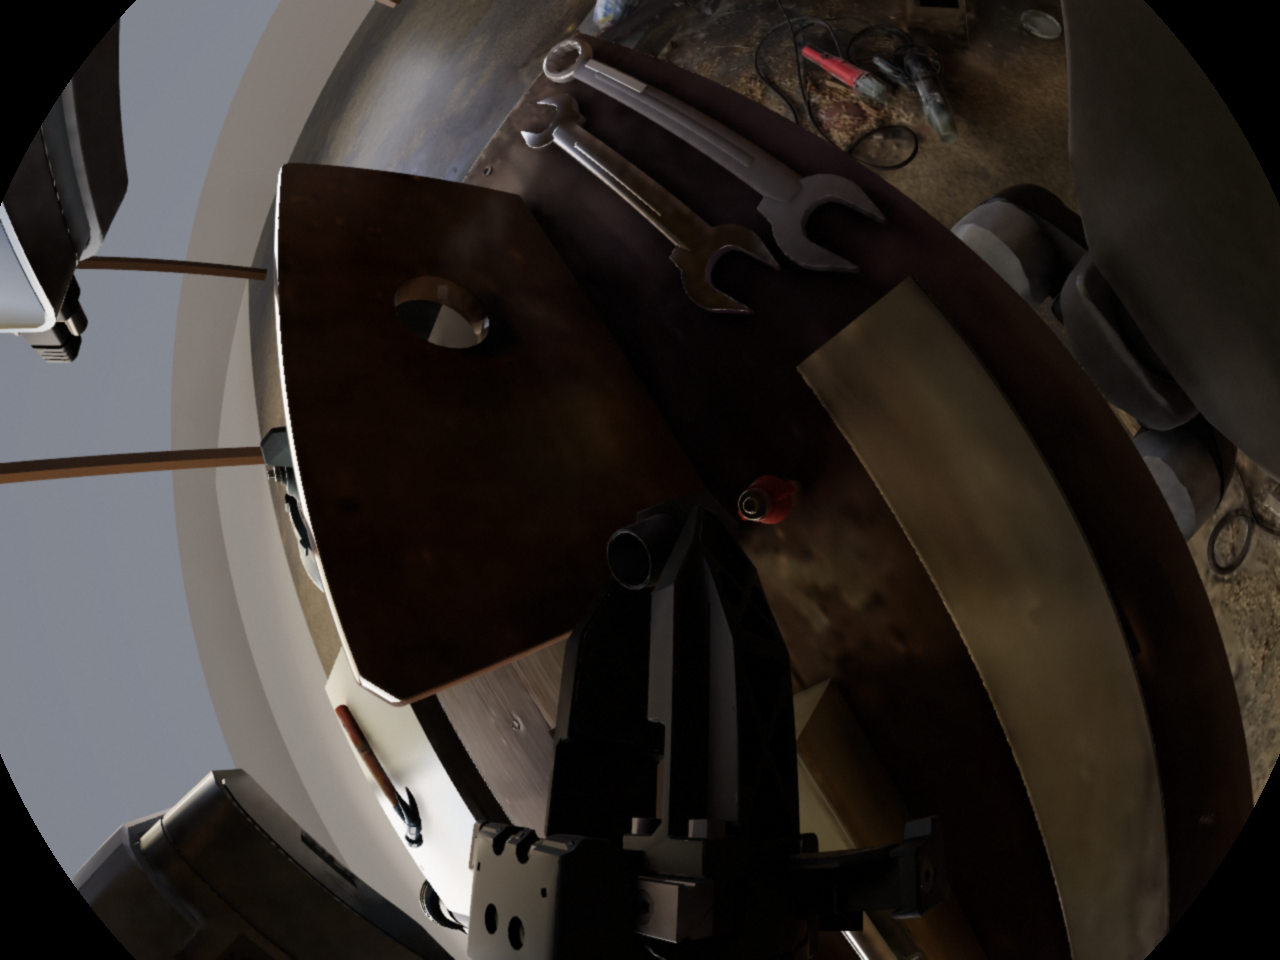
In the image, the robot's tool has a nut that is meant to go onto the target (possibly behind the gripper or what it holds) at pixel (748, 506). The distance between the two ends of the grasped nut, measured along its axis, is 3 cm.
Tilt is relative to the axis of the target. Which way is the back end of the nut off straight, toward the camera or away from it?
Away from the camera, by 7°.
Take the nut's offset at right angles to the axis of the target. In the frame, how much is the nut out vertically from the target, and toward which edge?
3.7 mm, toward the bottom edge
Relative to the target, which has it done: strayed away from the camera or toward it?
away
